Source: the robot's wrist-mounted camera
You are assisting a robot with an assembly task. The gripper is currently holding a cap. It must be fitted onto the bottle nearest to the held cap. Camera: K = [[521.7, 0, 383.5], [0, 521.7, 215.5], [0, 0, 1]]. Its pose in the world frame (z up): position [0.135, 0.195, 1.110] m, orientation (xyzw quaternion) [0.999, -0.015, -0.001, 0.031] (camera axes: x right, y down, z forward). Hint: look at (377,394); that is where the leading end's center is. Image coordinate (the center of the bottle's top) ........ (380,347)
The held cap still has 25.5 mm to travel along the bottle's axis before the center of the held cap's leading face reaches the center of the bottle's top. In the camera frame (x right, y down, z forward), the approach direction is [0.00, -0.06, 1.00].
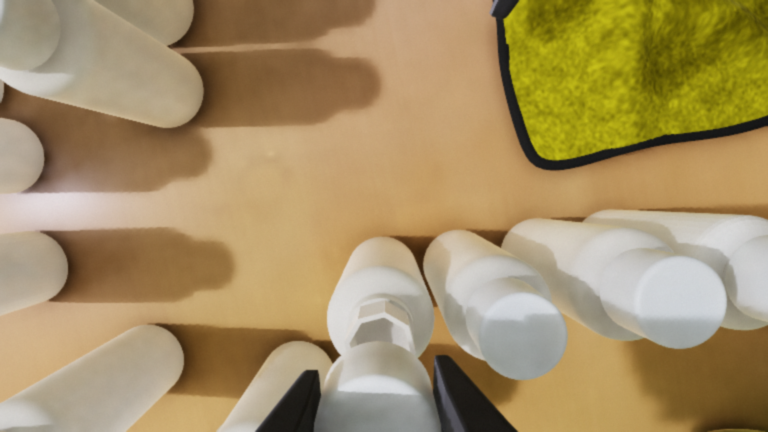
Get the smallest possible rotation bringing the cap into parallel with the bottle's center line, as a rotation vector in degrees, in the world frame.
[1, -1, 0]
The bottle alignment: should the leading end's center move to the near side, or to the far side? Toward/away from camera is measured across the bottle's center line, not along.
Near side
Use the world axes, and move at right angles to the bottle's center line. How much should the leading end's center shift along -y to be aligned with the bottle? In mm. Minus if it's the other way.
-2.9
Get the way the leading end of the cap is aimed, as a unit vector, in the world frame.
[-0.01, -0.02, -1.00]
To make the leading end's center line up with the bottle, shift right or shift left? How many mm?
Right, 0.2 mm
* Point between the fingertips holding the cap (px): (377,384)
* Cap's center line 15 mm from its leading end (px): (377,423)
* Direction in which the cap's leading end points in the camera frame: [-0.01, -0.04, 1.00]
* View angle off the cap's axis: 21 deg
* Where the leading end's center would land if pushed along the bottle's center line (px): (378,357)
